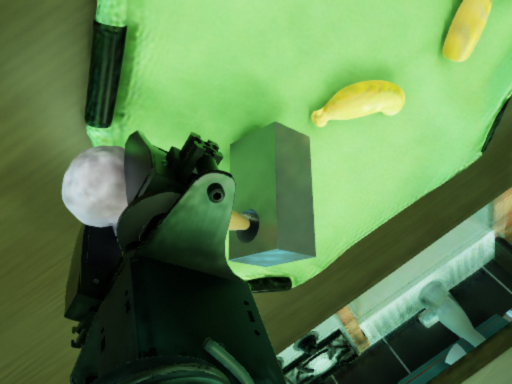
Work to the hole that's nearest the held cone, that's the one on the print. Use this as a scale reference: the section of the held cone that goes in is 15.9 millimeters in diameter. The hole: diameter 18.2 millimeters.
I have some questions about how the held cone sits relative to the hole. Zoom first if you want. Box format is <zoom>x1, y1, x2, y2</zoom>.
<zoom>190, 180, 290, 280</zoom>
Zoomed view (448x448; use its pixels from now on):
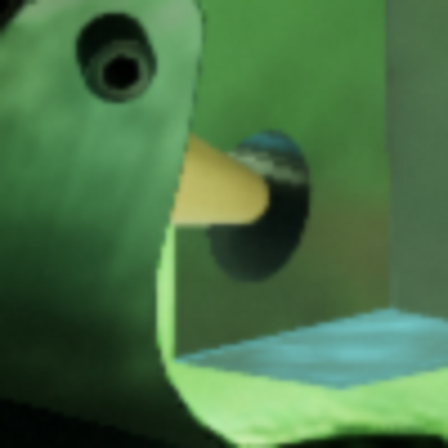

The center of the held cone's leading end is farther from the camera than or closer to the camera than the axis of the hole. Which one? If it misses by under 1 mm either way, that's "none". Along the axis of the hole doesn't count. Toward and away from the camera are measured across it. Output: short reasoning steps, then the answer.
Leading end at [262, 201], hole at [257, 206]
Gap along the axis ≈ 2.5 mm
Pushed straight in, it lands at [278, 205]
Its miss has a component of 20.0 px closer to the camera
Scale that way ≈ 5.54 px/mm
Offset = 20.0 / 5.54 = 3.6 mm
So: closer

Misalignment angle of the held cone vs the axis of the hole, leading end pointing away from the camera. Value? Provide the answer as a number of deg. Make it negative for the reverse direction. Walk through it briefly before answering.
Leading end at [262, 201]
10 mm back along its center line: [192, 182]
If it were straight, that would be at [195, 185]
The difference has a component of 4.2 px farther from the camera
At about 5.5 px/mm, that's 4.2 / 5.5 = 0.8 mm
Its rear end leans asin(0.8 / 10) = 5° that way, so its leading end points closer to the camera
So: -5

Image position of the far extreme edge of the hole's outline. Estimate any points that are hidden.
[210, 195]

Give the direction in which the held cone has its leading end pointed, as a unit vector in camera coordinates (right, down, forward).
[0.78, 0.25, 0.58]
